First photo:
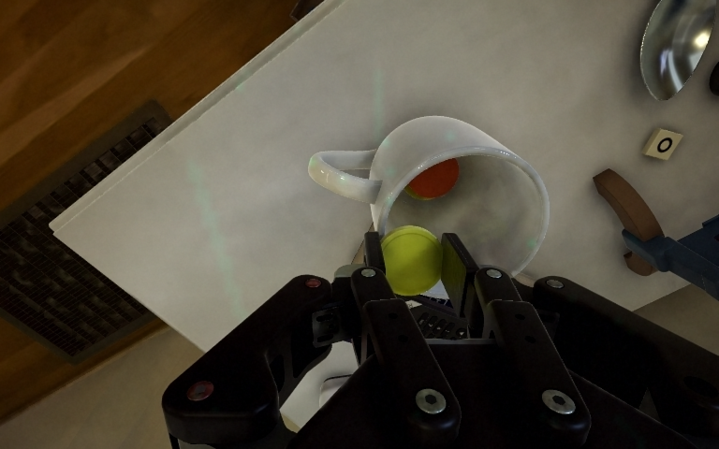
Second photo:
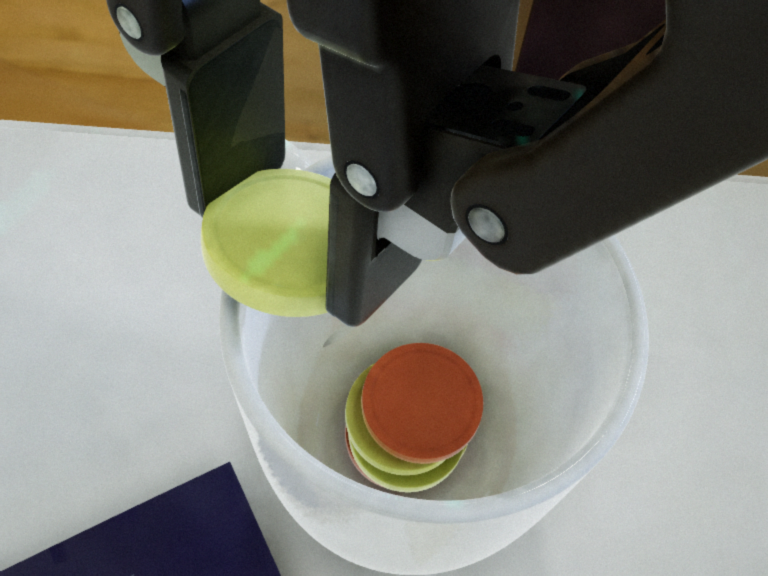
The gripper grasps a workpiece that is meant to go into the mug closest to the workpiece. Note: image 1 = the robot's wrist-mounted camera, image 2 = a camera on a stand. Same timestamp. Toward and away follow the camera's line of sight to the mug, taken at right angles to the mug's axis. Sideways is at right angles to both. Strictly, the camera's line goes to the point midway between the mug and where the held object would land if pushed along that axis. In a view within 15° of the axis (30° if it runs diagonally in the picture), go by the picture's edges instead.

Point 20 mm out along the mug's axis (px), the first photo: (478, 254)
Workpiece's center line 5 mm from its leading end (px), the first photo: (410, 262)
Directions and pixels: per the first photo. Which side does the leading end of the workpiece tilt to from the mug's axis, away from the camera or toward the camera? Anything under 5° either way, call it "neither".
Away
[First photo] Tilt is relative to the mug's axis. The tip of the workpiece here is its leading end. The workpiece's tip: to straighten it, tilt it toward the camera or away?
Toward, by 13°.
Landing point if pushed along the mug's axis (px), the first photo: (406, 252)
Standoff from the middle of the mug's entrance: 5.5 mm
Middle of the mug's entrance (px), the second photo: (435, 302)
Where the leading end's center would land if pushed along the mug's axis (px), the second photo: (292, 263)
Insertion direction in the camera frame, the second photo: [-0.05, 0.47, 0.88]
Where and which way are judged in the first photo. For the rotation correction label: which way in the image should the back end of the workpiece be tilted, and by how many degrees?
Left, 5°
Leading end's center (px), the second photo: (290, 249)
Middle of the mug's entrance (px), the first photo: (463, 232)
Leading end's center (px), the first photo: (408, 259)
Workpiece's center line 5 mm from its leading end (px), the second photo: (292, 231)
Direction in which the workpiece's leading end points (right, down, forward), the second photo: [-0.18, 0.63, 0.75]
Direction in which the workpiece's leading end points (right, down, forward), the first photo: [-0.04, -0.23, 0.97]
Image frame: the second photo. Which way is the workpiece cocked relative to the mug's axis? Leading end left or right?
Left
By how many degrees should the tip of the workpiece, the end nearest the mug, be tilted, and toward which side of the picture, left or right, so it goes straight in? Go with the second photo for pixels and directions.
7° to the right
